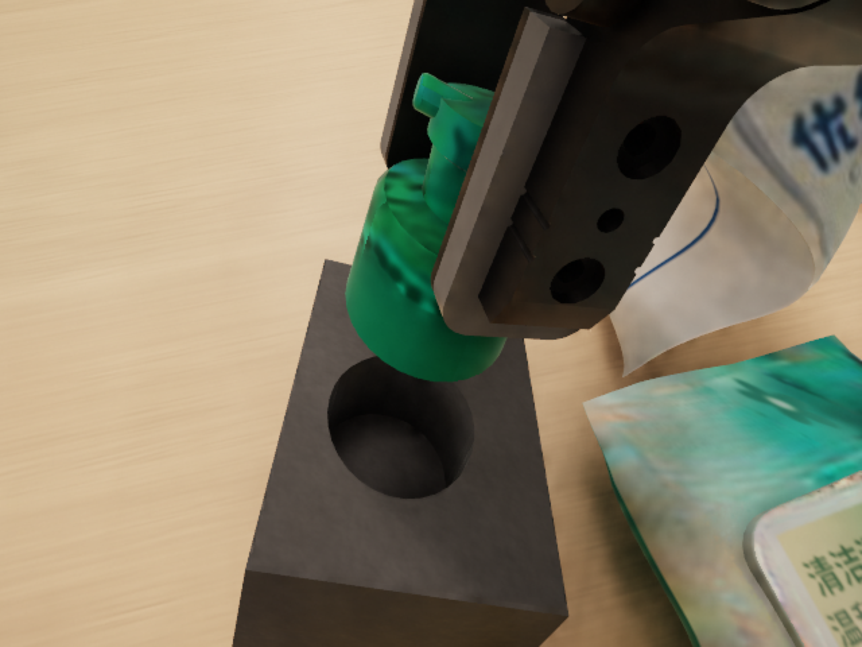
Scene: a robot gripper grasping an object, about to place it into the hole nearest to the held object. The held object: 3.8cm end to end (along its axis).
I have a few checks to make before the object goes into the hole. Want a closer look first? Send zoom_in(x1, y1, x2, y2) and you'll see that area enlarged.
zoom_in(200, 150, 640, 590)
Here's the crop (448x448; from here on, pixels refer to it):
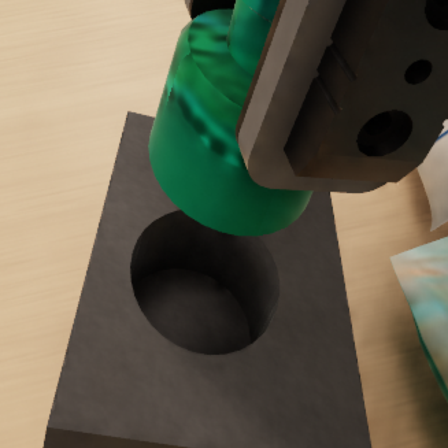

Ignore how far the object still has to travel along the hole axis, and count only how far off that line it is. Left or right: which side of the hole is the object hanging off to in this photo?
left

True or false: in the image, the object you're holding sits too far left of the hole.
True

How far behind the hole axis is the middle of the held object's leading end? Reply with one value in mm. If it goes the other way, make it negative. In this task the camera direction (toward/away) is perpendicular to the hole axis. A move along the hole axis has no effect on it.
-2.8
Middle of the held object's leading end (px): [232, 161]
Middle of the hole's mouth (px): [207, 274]
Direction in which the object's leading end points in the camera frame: [-0.27, 0.73, 0.62]
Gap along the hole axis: 32.1 mm
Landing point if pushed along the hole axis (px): [190, 278]
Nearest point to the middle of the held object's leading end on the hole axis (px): [252, 158]
